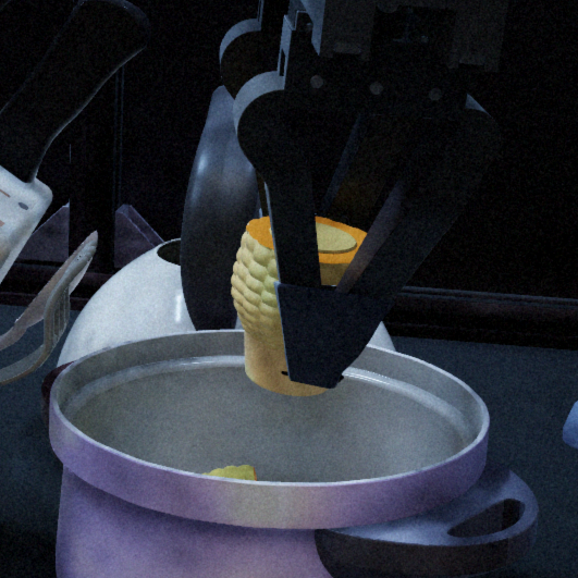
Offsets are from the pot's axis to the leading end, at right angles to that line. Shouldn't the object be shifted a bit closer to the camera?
No

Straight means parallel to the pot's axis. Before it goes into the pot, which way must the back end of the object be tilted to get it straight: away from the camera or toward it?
The back end must be tilted 6° away from the camera.

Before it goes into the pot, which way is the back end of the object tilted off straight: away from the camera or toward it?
The back end is tilted 6° toward the camera.

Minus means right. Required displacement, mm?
4 mm

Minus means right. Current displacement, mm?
-4 mm

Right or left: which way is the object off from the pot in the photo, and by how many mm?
Right, 4 mm

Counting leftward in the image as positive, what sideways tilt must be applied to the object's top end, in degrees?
6°

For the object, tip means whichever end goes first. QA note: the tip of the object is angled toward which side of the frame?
Left

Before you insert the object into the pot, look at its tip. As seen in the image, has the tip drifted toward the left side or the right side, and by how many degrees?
The left side, 6 degrees
